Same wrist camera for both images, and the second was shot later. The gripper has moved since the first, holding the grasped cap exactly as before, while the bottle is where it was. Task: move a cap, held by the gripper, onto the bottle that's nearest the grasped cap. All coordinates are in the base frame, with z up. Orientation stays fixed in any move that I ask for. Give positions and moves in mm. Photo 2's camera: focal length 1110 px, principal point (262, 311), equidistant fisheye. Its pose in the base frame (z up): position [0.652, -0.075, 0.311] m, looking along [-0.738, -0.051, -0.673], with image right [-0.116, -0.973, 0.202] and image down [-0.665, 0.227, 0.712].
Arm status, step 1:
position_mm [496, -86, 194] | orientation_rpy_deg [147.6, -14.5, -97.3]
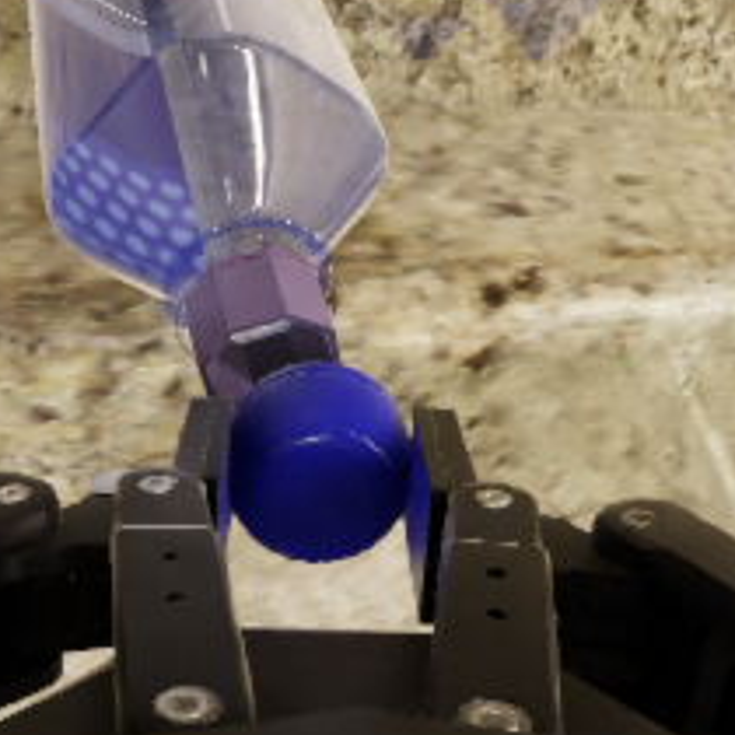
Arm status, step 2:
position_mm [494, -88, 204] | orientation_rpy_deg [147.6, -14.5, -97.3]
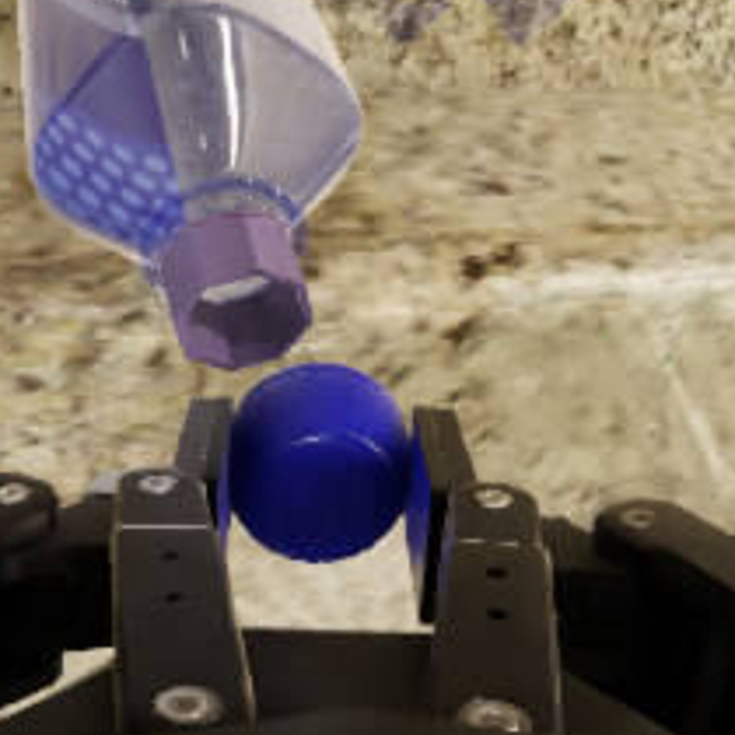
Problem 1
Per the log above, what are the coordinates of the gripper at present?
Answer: [494, -88, 204]

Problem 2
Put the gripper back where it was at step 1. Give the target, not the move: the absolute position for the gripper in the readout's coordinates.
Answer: [496, -86, 194]
